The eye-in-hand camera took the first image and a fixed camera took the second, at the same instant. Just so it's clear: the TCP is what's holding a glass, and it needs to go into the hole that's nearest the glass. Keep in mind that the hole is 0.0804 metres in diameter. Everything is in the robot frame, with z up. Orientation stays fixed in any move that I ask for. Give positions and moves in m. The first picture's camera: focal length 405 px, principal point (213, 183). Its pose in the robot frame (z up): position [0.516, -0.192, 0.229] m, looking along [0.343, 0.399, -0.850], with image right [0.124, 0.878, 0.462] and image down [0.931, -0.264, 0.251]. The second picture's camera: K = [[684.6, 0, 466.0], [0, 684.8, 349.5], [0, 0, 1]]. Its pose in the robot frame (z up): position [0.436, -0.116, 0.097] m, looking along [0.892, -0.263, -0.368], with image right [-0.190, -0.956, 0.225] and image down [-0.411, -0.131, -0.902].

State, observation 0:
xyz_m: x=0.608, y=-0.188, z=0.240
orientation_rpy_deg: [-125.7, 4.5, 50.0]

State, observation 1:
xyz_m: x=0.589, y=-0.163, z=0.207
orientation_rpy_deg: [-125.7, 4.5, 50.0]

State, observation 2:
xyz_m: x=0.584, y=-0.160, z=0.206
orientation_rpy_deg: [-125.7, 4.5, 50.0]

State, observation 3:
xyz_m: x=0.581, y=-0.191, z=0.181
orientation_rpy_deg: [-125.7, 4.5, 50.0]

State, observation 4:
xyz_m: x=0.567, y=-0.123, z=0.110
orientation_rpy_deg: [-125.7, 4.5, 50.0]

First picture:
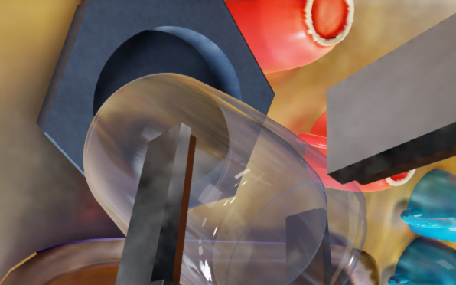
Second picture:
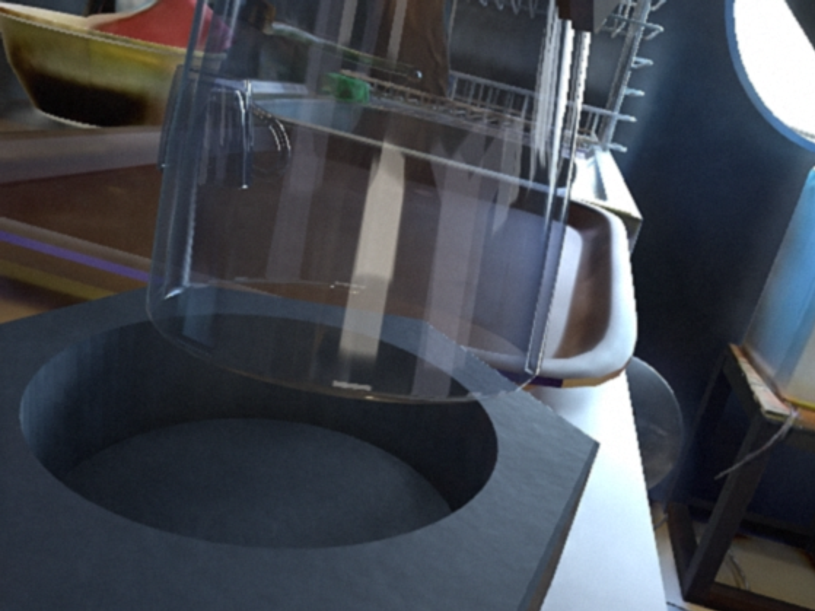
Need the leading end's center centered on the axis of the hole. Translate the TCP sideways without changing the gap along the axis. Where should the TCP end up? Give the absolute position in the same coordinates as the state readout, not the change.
x=0.549, y=-0.111, z=0.110
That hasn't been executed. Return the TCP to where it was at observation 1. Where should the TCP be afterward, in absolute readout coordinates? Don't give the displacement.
x=0.589, y=-0.163, z=0.207
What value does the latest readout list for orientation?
[-125.7, 4.5, 50.0]
